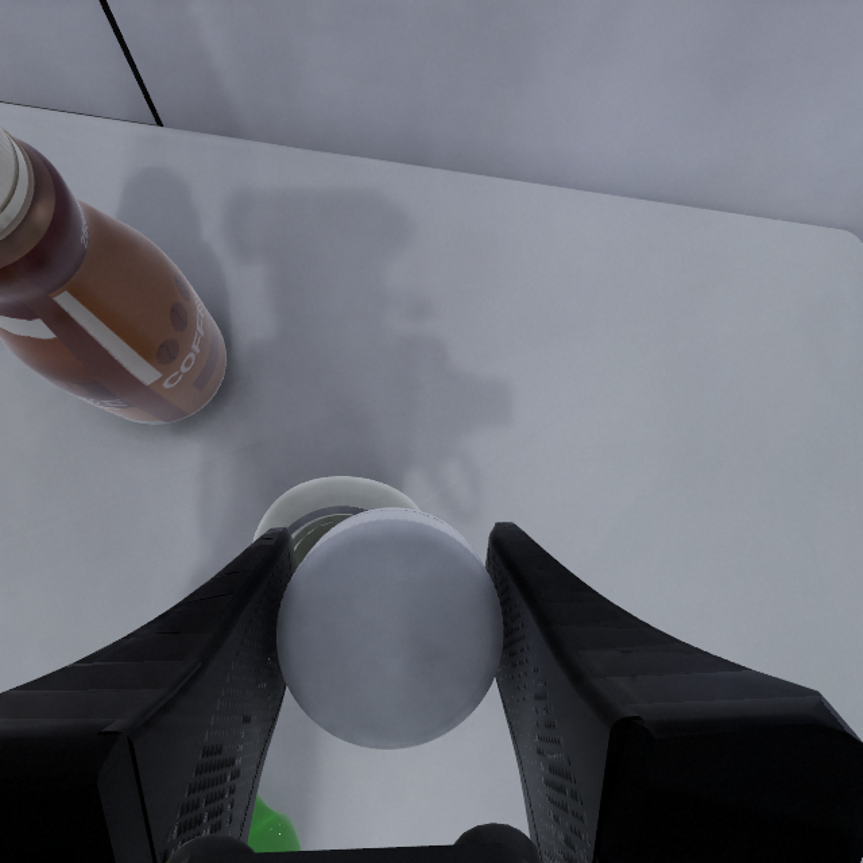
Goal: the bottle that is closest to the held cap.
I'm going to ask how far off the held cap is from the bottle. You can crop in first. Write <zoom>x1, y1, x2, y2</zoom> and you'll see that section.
<zoom>140, 383, 620, 863</zoom>
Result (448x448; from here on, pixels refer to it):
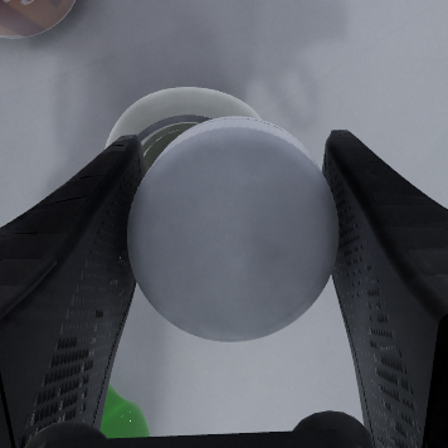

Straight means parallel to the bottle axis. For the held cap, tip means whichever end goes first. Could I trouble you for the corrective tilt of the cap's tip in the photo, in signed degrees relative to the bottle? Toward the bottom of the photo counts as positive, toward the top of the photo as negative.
+7°

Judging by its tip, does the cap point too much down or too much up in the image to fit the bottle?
up

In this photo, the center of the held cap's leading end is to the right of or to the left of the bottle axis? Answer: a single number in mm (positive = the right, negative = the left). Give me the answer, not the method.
10.2

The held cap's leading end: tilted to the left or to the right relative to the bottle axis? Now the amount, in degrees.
5 degrees right

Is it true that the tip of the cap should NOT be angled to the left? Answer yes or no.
no

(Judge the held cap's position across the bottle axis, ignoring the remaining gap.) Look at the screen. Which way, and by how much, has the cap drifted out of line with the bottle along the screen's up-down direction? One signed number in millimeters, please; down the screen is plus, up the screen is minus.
+3.3 mm
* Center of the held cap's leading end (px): [235, 209]
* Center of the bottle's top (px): [187, 188]
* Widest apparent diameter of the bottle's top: 153 px
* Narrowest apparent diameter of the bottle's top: 146 px
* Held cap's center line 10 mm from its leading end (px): [234, 223]
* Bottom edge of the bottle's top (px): [185, 265]
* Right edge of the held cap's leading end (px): [328, 209]
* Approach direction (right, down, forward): [-0.13, 0.15, 0.98]
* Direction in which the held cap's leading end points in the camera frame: [-0.05, 0.03, 1.00]

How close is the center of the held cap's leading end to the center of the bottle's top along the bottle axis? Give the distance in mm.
Can't tell exactly when looking along the axis: about 9 to 23 mm. A look from the side would settle it.
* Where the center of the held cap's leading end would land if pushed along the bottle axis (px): [232, 202]
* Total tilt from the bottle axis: 8 degrees
